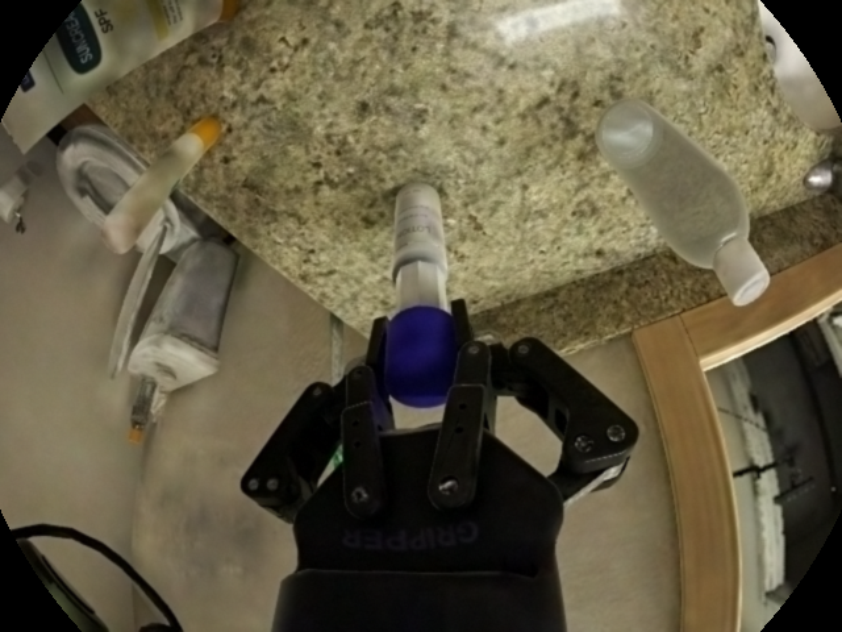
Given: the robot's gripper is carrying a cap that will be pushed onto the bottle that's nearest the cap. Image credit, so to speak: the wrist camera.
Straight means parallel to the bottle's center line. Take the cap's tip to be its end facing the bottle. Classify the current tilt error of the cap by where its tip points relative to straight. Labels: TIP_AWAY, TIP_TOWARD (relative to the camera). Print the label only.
TIP_AWAY
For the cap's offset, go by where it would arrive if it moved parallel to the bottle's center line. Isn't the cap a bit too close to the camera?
Yes
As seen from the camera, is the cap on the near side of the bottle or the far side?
near
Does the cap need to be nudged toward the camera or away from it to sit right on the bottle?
Away from it
